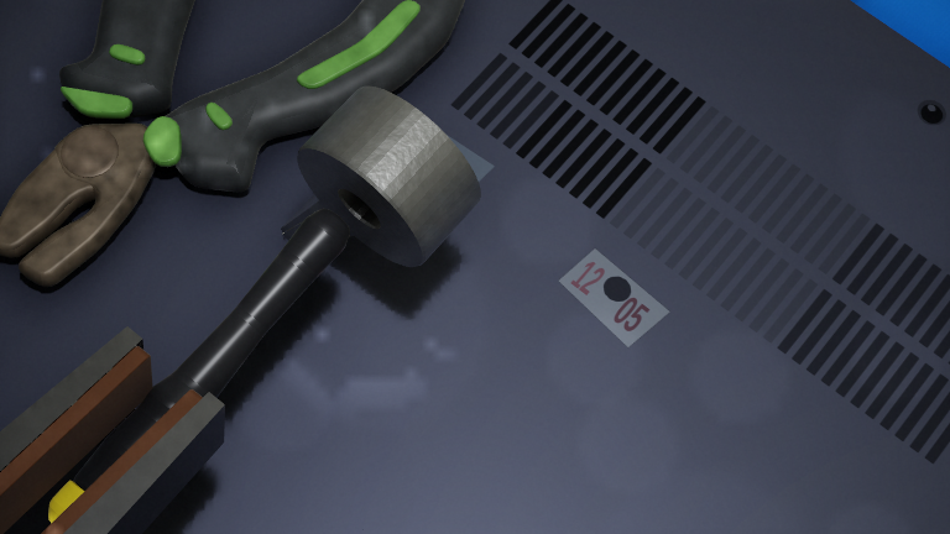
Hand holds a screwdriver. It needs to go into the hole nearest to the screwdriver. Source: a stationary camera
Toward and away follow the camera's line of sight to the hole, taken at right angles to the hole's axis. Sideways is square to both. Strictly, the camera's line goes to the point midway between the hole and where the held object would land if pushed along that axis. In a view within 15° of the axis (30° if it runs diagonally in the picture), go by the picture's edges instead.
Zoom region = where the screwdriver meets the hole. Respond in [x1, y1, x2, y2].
[170, 100, 410, 340]
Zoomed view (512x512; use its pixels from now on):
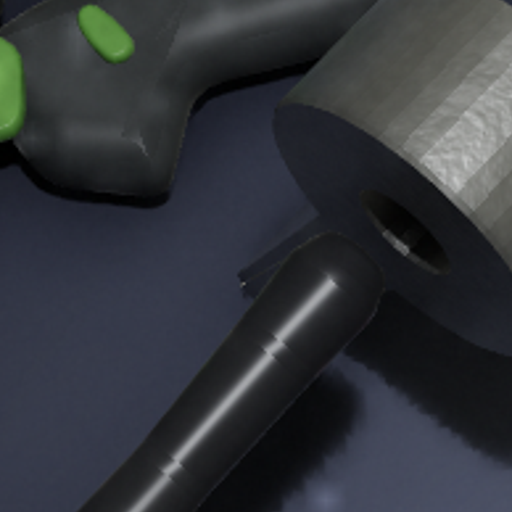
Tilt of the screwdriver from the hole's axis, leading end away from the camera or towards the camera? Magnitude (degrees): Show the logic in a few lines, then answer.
If it were straight, the screwdriver would be seen about 73° from end-on
It's seen about 78° from end-on
Its back end leans 78 - 73 = 5° away from the camera, so its leading end points towards the camera
So: 5 deg towards
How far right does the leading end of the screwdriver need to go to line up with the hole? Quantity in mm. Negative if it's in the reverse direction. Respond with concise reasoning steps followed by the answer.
Leading end at [363, 247], hole at [404, 232]
Gap along the axis ≈ 2.5 mm
Pushed straight in, it lands at [382, 228]
Its miss has a component of 19.3 px left
Scale that way ≈ 11.22 px/mm
Offset = 19.3 / 11.22 = 1.7 mm
So: 1.7
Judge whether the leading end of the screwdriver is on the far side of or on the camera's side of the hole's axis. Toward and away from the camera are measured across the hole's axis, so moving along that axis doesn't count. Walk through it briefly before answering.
Leading end at [363, 247], hole at [404, 232]
Gap along the axis ≈ 2.5 mm
Pushed straight in, it lands at [382, 228]
Its miss has a component of 12.7 px away from the camera
Scale that way ≈ 3.31 px/mm
Offset = 12.7 / 3.31 = 3.8 mm
So: Far side
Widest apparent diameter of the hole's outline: 121 px
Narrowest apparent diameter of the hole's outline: 36 px
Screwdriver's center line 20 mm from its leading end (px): [219, 416]
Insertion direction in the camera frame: [0.63, -0.71, 0.32]
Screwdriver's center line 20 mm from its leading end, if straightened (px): [213, 406]
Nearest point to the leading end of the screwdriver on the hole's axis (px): [386, 252]
